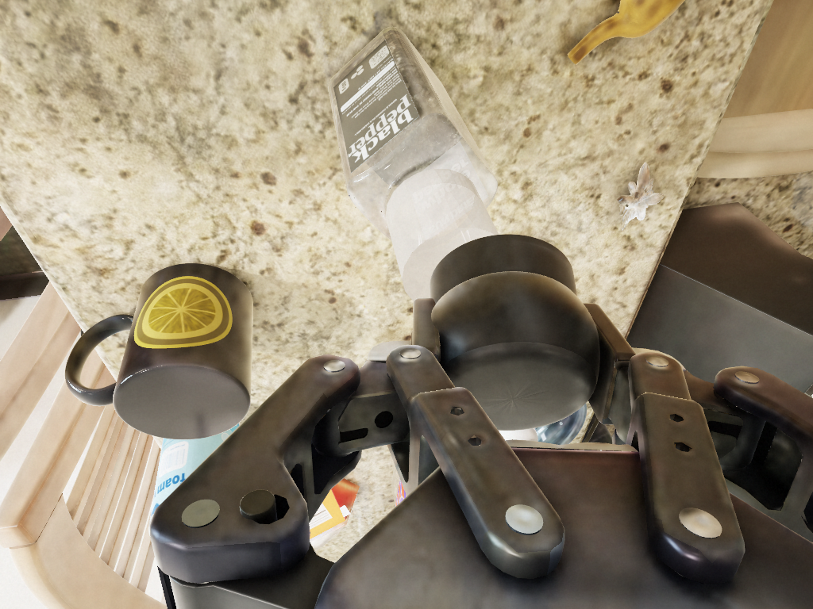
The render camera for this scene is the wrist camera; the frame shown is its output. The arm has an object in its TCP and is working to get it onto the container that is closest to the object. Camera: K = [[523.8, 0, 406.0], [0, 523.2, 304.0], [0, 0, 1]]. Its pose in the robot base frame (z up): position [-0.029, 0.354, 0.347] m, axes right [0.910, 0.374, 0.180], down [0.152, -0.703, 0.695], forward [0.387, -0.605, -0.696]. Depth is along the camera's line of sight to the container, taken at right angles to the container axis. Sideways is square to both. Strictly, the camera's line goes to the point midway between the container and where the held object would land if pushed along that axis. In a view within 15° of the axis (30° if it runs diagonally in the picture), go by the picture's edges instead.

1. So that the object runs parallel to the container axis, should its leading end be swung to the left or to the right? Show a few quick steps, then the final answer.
Leading end at (500, 286)
30 mm back along its center line: (508, 360)
If it were straight, that would be at (531, 353)
The difference has a component of 23.4 px to the left
At about 3.39 px/mm, that's 23.4 / 3.39 = 6.9 mm
Its rear end leans asin(6.9 / 30) = 13° that way, so its leading end points to the right
So: left

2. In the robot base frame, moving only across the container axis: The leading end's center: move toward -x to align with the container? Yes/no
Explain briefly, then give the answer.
Move to the right ≈ -12.7 mm, along [0.72, 0.69, 0.00]
Move further from the camera ≈ 8.7 mm, along [0.69, -0.72, 0.00]
x: -12.7 × 0.72 + 8.7 × 0.69 = -3.1 mm
So: yes

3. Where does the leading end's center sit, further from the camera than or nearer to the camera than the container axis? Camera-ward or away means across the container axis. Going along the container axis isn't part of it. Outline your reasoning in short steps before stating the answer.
Leading end at (500, 286), container at (455, 271)
Gap along the axis ≈ 23.7 mm
Pushed straight on, it lands at (480, 243)
Its miss has a component of 16.9 px nearer to the camera
Scale that way ≈ 1.94 px/mm
Offset = 16.9 / 1.94 = 8.7 mm
So: nearer

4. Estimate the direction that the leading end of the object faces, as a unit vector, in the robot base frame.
[0.17, 0.16, -0.97]

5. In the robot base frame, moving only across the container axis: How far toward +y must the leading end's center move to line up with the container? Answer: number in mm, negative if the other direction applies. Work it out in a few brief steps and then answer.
Move to the right ≈ -12.7 mm, along [0.72, 0.69, 0.00]
Move further from the camera ≈ 8.7 mm, along [0.69, -0.72, 0.00]
y: -12.7 × 0.69 + 8.7 × -0.72 = -15.0 mm
So: -15.0
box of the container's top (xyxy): [402, 227, 508, 310]
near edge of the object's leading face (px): (481, 236)
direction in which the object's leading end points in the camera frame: [0.03, -0.76, 0.65]
